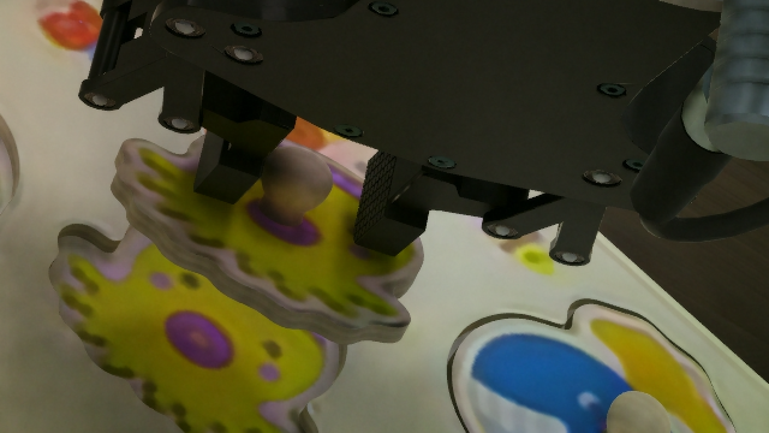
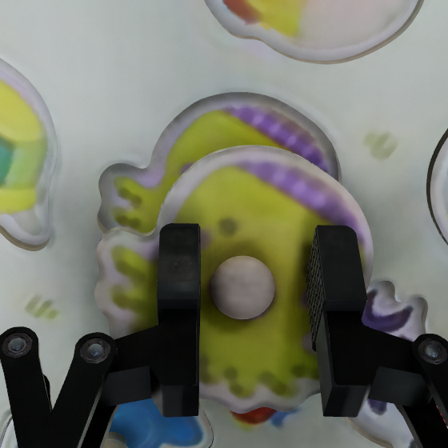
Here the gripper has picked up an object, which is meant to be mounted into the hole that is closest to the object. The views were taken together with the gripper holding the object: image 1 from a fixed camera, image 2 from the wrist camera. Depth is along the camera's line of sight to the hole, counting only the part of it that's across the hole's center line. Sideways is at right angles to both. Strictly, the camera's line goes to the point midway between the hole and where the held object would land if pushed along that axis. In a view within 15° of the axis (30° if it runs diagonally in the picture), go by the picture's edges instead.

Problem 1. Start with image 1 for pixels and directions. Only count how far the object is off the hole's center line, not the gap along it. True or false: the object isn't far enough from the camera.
True
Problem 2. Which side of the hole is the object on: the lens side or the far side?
the lens side
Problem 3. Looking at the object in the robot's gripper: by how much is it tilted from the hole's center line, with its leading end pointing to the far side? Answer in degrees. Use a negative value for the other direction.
-11
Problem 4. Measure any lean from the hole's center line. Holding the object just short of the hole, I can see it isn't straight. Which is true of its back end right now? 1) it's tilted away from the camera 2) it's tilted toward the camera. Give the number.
1
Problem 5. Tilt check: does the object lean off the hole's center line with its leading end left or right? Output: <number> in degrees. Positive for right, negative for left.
7
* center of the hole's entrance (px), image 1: (206, 322)
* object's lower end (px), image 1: (272, 236)
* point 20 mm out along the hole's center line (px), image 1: (251, 254)
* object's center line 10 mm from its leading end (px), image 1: (293, 191)
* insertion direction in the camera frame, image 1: [-0.45, 0.64, 0.63]
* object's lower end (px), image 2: (237, 285)
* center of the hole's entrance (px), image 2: (224, 214)
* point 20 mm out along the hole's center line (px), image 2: (233, 251)
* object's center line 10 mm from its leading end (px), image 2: (240, 299)
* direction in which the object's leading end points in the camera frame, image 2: [-0.05, -0.20, 0.98]
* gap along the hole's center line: 29 mm
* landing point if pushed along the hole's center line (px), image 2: (224, 227)
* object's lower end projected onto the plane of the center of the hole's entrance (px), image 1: (205, 336)
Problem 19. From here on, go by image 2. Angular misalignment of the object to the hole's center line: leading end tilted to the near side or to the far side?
far side
